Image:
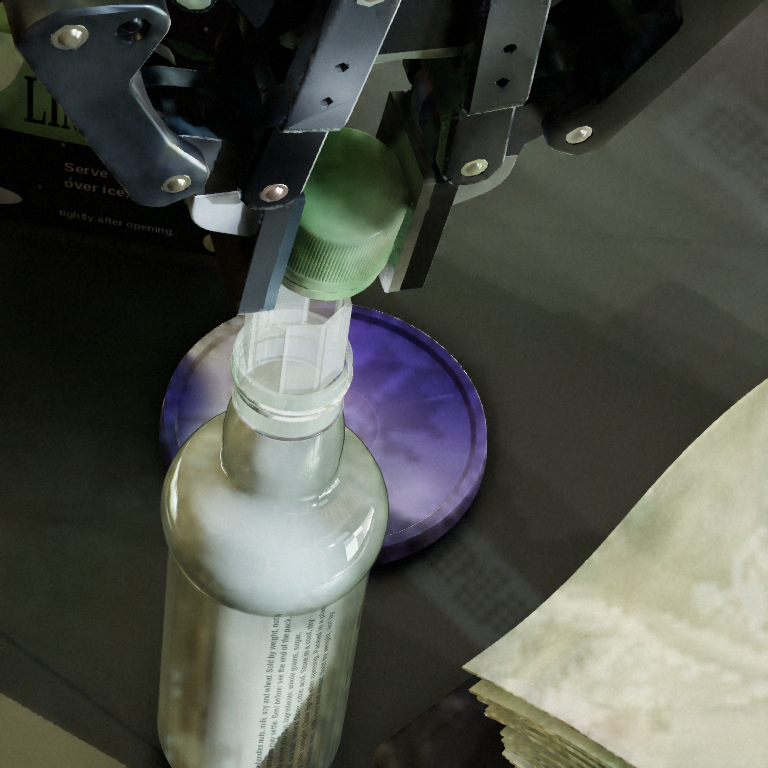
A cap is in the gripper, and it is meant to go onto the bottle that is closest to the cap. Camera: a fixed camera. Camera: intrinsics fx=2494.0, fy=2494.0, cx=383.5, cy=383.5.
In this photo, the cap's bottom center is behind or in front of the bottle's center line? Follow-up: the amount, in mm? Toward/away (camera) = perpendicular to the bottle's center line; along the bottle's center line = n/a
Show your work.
Bottom at (320, 243), bottle at (300, 293)
Gap along the axis ≈ 12.9 mm
Pushed straight on, it lands at (315, 289)
Its miss has a component of 6.0 px away from the viewer
Scale that way ≈ 3.81 px/mm
Offset = 6.0 / 3.81 = 1.6 mm
So: 1.6 mm behind

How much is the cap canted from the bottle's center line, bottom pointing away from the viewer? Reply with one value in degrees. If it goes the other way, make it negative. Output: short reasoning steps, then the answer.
If it were straight, the cap would be seen about 44° from end-on
It's seen about 32° from end-on
Its top leans 44 - 32 = 12° toward the viewer, so its bottom points away from the viewer
So: 12

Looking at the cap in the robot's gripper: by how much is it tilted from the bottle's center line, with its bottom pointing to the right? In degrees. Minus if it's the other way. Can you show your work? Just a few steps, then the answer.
Bottom at (320, 243)
20 mm back along its center line: (341, 189)
If it were straight, that would be at (330, 169)
The difference has a component of 13.3 px to the right
At about 5.45 px/mm, that's 13.3 / 5.45 = 2.4 mm
Its top leans asin(2.4 / 20) = 7° that way, so its bottom points to the left
So: -7
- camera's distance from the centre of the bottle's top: 48.3 cm
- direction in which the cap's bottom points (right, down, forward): [-0.21, 0.44, 0.87]
